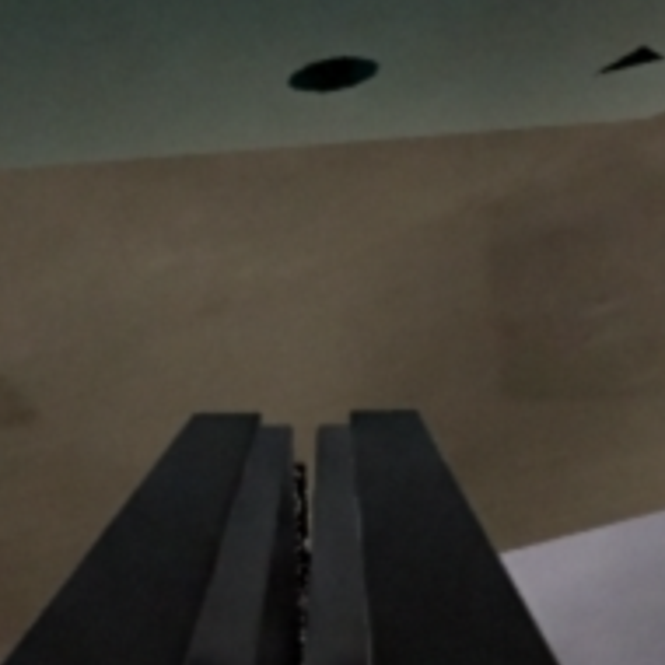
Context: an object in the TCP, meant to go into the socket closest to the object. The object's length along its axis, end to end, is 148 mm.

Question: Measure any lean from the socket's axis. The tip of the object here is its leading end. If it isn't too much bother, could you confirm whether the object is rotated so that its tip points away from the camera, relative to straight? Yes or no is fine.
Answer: No
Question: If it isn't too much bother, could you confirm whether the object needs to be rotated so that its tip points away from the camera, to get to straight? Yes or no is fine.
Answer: Yes
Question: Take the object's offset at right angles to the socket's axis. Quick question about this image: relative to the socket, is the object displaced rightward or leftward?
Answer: It's displaced leftward.
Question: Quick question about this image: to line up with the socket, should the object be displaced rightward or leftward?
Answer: It should be displaced rightward.
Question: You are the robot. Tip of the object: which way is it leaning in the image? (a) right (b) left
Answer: a
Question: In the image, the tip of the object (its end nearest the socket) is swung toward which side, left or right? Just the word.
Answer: right
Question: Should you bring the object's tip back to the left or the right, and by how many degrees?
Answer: The left, 7°
